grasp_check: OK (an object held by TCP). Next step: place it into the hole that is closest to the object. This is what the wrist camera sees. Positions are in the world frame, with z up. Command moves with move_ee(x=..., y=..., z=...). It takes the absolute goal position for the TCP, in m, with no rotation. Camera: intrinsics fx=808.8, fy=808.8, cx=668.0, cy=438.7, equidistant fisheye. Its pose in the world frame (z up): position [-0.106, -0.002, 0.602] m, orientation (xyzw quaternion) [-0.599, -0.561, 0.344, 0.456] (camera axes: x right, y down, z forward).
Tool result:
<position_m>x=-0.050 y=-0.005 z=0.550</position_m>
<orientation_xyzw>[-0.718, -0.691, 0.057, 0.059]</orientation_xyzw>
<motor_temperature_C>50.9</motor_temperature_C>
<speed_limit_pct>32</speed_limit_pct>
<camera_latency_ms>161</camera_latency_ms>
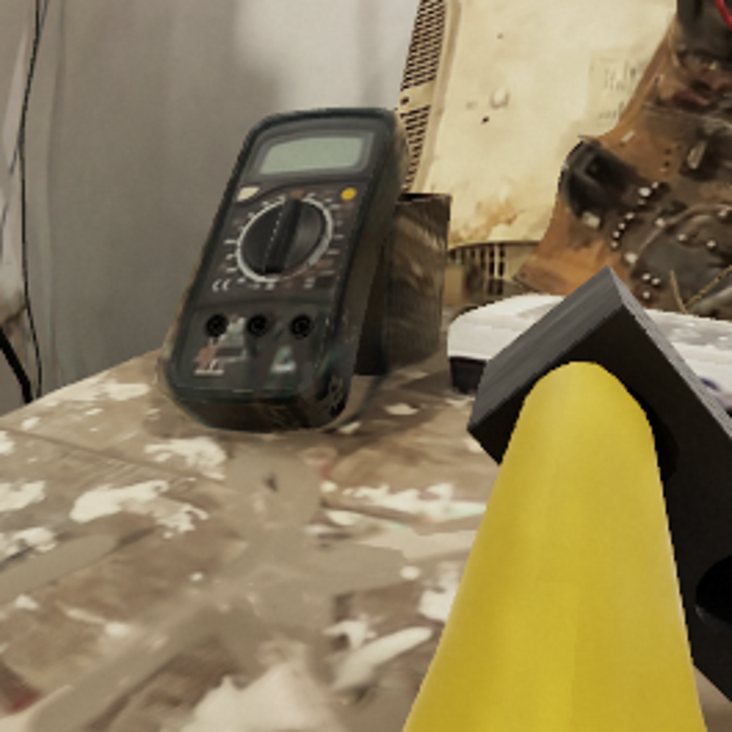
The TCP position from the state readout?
x=-0.050 y=-0.005 z=0.550
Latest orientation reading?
[-0.718, -0.691, 0.057, 0.059]
